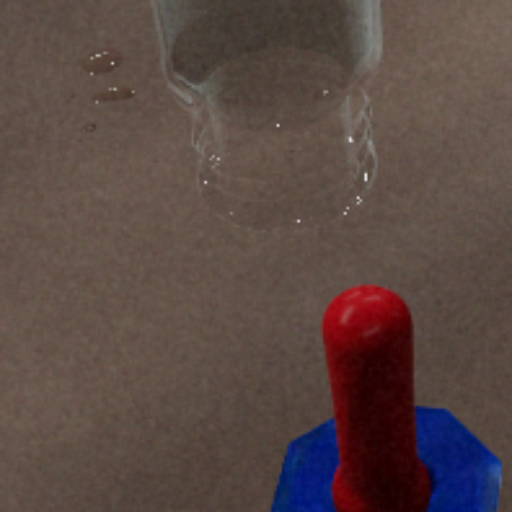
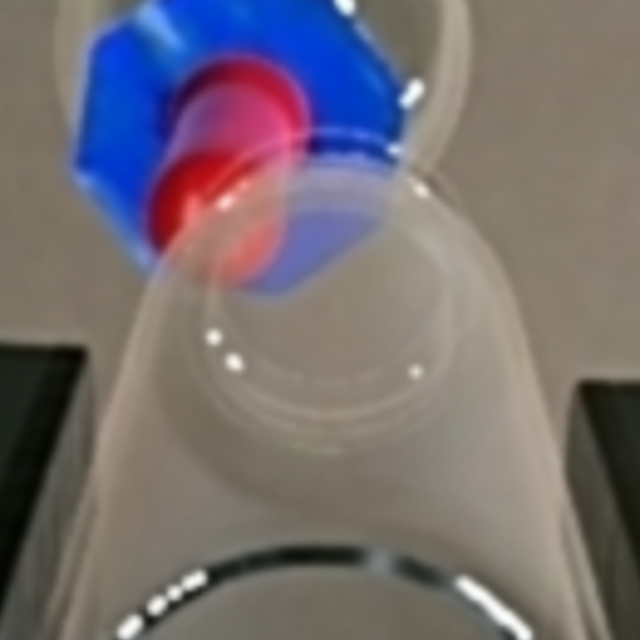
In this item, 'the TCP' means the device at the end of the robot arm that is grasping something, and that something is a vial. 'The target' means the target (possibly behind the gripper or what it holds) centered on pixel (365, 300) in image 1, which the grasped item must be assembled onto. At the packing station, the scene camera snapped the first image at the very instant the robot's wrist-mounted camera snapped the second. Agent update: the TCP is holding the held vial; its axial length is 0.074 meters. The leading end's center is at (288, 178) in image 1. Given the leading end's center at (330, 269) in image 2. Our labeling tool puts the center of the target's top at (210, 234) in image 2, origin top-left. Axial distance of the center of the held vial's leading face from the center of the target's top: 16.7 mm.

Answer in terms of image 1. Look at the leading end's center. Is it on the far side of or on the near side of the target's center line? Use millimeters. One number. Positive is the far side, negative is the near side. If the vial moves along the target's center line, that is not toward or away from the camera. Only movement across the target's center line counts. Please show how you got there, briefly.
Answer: Image 1: leading end at (288, 178), target at (365, 300)
Image 2: leading end at (330, 269), target at (210, 234)
Let g be the gap along the axis, d the offset away from image 1's camera, and s the offset to the right in image 1
s ≈ -8.4 mm
In image 1 it looks 16.7 mm out along the axis: 0.72 g + 0.69 d + 0.02 s = 16.7
In image 2 it looks 9.9 mm across the axis (right is positive): 0.91 d - 0.42 s = 9.9
Solving: g = 16.7 mm, d = 7.0 mm
Answer: 7.0
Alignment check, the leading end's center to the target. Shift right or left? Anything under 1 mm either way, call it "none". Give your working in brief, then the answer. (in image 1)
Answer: Leading end at (288, 178), target at (365, 300)
Gap along the axis ≈ 16.7 mm
Pushed straight on, it lands at (300, 272)
Its miss has a component of 61.2 px left
Scale that way ≈ 7.27 px/mm
Offset = 61.2 / 7.27 = 8.4 mm
Answer: Right
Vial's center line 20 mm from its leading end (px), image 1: (271, 45)
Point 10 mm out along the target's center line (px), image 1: (360, 245)
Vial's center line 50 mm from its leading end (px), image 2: (326, 553)
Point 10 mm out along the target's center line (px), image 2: (201, 268)
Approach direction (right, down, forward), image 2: [-0.06, -0.16, 0.99]
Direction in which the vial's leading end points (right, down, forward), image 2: [-0.06, -0.16, 0.99]
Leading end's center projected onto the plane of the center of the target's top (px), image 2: (332, 212)
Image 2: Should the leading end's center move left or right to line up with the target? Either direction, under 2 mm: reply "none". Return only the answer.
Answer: Left
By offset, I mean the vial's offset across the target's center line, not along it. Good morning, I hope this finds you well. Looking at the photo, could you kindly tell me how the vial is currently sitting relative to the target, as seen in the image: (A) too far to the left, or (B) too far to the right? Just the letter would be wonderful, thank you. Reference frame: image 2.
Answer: B
